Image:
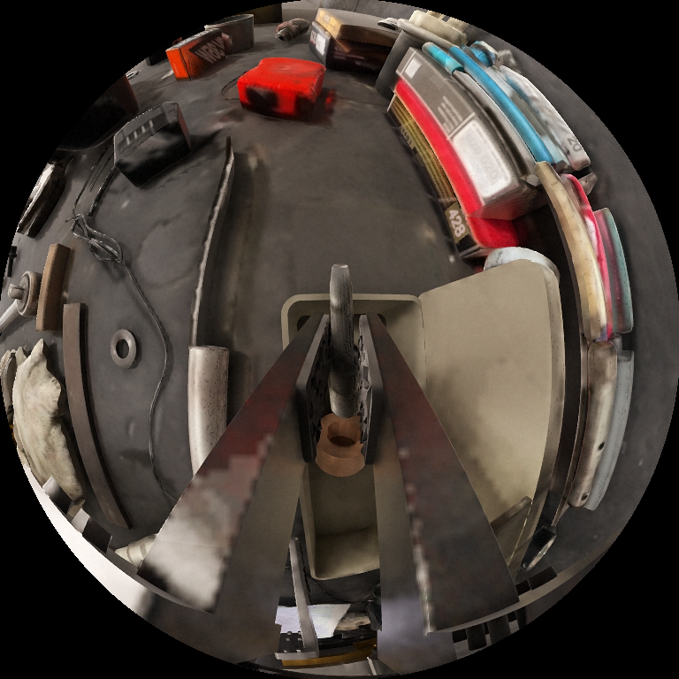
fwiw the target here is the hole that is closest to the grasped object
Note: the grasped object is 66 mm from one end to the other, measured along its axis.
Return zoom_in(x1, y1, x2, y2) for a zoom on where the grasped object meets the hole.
zoom_in(260, 330, 430, 500)
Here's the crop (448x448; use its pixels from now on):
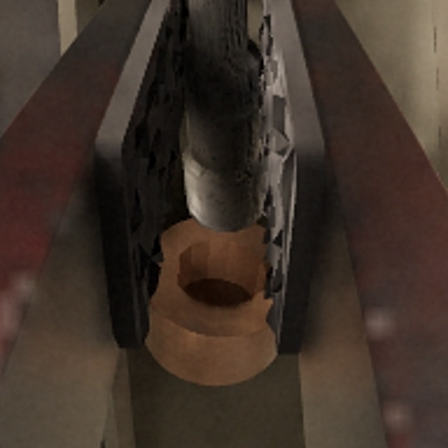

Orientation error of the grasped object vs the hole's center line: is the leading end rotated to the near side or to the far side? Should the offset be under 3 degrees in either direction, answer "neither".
Far side

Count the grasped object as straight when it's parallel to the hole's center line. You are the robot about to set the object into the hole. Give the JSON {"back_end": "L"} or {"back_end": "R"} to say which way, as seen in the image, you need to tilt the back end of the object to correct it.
{"back_end": "R"}

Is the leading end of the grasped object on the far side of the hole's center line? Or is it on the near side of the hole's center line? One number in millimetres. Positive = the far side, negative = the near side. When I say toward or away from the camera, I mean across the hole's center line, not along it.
3.2
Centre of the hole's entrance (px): (220, 271)
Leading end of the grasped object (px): (225, 203)
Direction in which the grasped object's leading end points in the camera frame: [0.04, 0.80, 0.60]
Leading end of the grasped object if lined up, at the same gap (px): (227, 217)
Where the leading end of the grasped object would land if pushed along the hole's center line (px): (219, 258)
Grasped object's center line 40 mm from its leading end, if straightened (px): (248, 5)
